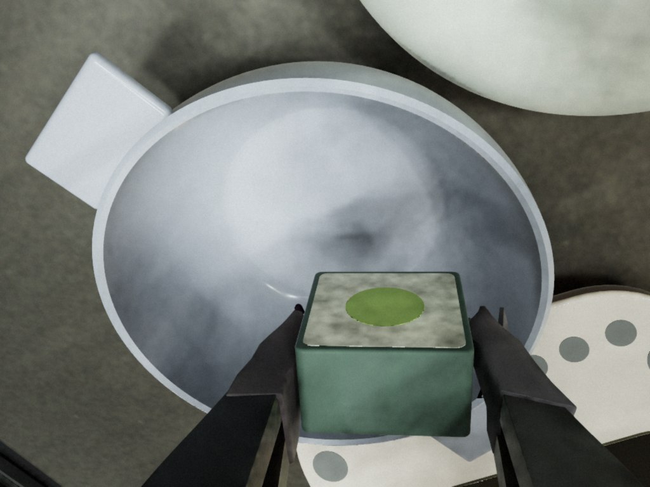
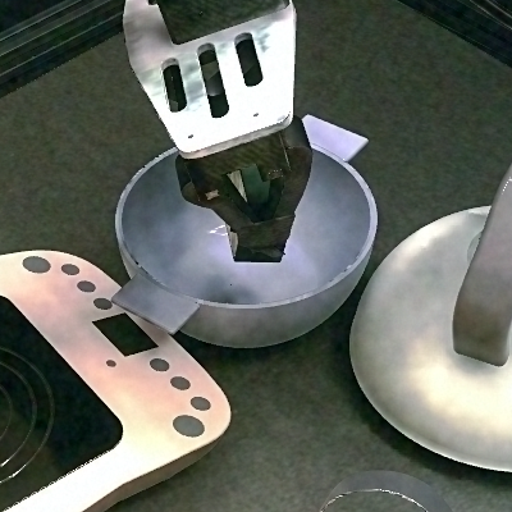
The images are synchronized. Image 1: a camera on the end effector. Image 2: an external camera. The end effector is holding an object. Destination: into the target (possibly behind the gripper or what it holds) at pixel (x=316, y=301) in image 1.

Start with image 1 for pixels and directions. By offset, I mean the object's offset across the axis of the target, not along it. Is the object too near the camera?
Yes
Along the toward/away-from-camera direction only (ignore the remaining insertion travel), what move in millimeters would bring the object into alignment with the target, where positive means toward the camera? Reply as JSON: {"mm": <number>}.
{"mm": -2.3}
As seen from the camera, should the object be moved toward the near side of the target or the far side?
far
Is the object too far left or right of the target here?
right
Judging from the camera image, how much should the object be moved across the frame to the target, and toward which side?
18.6 mm toward the left
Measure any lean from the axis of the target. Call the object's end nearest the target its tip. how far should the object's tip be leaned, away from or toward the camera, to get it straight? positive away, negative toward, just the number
-11°
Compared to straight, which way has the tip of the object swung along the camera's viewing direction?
Away from the camera
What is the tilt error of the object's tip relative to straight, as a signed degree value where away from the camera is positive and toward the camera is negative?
+11°
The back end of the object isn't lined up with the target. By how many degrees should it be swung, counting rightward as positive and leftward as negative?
+2°
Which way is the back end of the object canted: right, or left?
It's canted left.
